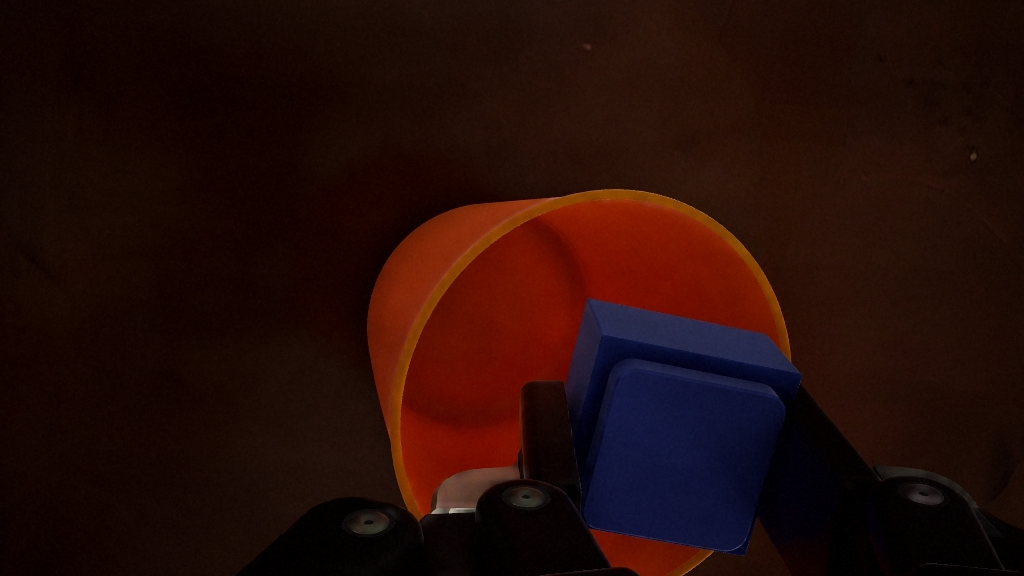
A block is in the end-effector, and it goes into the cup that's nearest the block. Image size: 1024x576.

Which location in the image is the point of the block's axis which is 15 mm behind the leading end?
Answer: [671, 438]

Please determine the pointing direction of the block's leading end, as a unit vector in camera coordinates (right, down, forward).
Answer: [-0.05, -0.28, 0.96]

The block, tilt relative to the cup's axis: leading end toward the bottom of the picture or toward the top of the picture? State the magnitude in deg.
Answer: Up, 5.5°

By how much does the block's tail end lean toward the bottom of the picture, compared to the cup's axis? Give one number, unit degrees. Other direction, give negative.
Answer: +5.5

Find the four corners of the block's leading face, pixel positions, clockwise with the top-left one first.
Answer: [586, 297], [767, 333], [716, 499], [543, 468]

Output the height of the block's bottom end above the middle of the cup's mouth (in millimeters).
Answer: 8.1 mm

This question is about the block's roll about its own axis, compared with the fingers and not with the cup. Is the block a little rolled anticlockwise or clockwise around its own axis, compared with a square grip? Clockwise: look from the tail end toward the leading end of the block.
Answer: Clockwise

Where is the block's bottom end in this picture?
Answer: [653, 401]

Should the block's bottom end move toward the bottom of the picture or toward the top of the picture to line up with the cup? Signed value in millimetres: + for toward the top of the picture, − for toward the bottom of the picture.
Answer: -2.6

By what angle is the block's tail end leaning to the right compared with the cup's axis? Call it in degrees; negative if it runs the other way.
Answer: -14.7

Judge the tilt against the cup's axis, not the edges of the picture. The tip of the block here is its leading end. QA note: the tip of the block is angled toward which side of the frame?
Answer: Right

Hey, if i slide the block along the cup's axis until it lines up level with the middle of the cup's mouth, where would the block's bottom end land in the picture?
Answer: [634, 389]

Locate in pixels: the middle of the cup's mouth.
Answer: [603, 406]

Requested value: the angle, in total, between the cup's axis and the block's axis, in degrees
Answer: 15.7°
